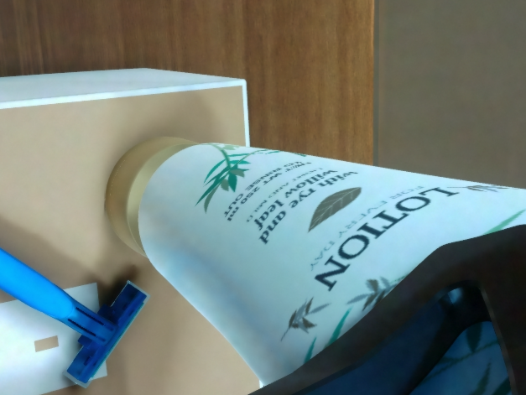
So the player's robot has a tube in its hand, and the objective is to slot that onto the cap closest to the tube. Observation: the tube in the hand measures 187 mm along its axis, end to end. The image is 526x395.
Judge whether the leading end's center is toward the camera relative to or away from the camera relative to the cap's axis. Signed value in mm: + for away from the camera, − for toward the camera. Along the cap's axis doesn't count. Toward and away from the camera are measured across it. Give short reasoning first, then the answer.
Leading end at [210, 217], cap at [187, 206]
Gap along the axis ≈ 33.3 mm
Pushed straight on, it lands at [168, 200]
Its miss has a component of 20.3 px toward the camera
Scale that way ≈ 2.48 px/mm
Offset = 20.3 / 2.48 = 8.2 mm
Final answer: -8.2
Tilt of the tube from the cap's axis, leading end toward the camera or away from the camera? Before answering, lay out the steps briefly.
If it were straight, the tube would be seen about 30° from end-on
It's seen about 20° from end-on
Its tail end leans 30 - 20 = 10° toward the camera, so its leading end points away from the camera
Final answer: Away
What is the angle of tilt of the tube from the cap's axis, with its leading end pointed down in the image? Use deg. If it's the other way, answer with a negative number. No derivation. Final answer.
1
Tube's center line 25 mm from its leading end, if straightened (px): [248, 233]
